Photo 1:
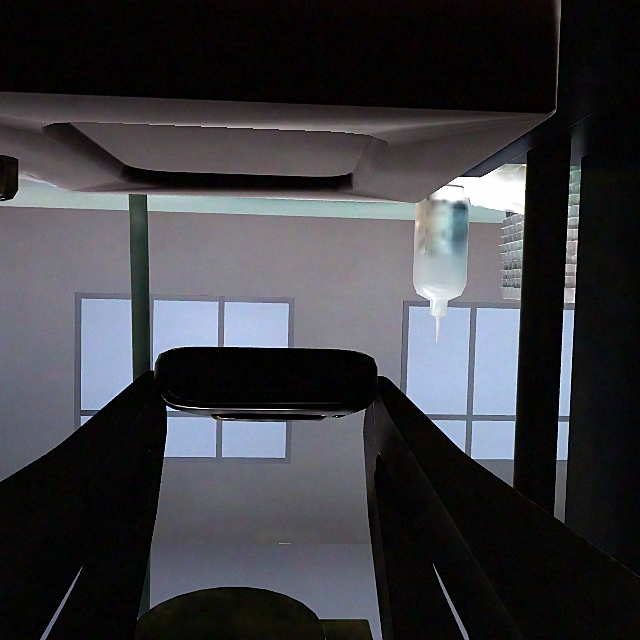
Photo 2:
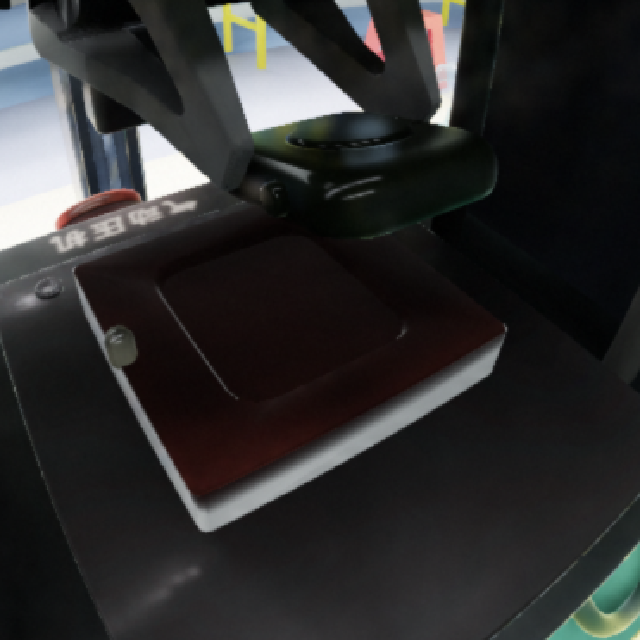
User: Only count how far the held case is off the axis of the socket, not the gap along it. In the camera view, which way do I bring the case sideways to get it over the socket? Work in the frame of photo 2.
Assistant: To the left
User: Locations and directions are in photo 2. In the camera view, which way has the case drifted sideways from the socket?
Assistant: To the right
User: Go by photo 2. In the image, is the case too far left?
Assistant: No
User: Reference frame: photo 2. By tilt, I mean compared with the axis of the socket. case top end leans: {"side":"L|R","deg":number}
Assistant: {"side":"L","deg":8}
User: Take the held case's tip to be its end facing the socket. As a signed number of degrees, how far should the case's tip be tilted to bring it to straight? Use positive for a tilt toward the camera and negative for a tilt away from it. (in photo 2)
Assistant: -11°
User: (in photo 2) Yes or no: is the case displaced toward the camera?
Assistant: Yes
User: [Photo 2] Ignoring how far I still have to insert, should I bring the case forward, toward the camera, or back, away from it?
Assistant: I should bring it back.
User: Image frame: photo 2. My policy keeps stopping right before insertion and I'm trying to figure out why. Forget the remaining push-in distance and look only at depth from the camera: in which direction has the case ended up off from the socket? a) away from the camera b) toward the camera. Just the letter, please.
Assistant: b
